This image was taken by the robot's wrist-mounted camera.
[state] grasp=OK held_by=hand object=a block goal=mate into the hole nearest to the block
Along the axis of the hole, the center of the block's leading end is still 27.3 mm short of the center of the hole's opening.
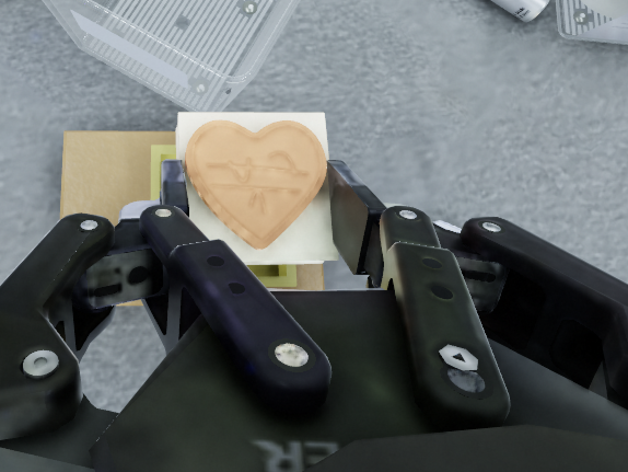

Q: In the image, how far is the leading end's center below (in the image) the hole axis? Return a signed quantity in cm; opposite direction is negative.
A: -0.35

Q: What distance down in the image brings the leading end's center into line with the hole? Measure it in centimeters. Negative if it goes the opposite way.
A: +0.35

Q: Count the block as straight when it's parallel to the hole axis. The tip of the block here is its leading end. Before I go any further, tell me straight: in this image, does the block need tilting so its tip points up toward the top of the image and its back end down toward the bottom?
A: Yes

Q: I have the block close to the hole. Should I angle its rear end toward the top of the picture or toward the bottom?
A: Bottom

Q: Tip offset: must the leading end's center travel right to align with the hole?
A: No

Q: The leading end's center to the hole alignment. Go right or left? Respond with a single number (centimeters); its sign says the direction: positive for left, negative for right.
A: +0.57

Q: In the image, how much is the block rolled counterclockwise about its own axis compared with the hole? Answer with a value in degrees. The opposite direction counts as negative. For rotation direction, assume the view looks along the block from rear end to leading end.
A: +1

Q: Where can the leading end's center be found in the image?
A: (246, 194)

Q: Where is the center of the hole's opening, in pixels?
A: (221, 213)

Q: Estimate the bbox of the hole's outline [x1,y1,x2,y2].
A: [159, 153, 286, 276]

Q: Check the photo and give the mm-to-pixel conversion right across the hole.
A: 2.4

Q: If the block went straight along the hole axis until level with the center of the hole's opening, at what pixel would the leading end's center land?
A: (235, 205)

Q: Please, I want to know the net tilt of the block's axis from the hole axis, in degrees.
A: 2°
